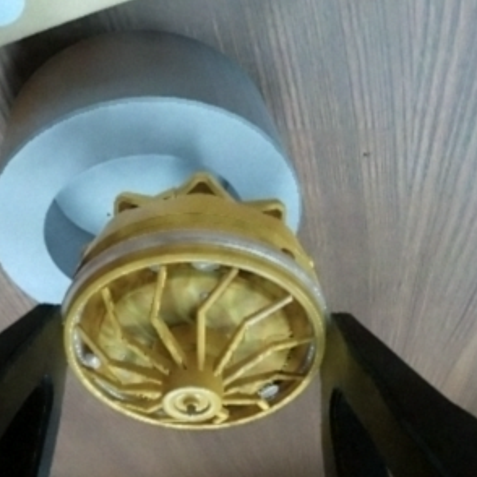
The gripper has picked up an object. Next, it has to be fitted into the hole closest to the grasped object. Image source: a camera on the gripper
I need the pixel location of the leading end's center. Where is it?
[196, 271]

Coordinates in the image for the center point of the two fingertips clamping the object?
[194, 337]

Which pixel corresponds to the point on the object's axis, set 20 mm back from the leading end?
[193, 338]

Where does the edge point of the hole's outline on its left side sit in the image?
[45, 248]

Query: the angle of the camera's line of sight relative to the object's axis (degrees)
39

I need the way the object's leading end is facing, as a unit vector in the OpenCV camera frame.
[0.05, -0.44, 0.89]

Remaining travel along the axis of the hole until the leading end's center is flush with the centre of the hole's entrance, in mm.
20 mm

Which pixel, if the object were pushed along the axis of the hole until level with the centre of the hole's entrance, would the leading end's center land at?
[185, 210]

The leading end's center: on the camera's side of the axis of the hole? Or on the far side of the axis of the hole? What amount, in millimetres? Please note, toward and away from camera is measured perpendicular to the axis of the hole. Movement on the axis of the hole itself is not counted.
8 mm to the camera's side

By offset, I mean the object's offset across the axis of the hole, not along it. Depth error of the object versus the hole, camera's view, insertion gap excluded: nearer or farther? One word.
nearer

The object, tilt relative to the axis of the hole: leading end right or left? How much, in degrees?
8° right

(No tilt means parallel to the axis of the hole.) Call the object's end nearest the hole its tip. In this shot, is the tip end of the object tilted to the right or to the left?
It's tilted to the right.

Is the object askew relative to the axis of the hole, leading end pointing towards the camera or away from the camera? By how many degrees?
11° away

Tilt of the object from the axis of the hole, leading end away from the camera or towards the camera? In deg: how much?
11° away

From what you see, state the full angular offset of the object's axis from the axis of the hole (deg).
14
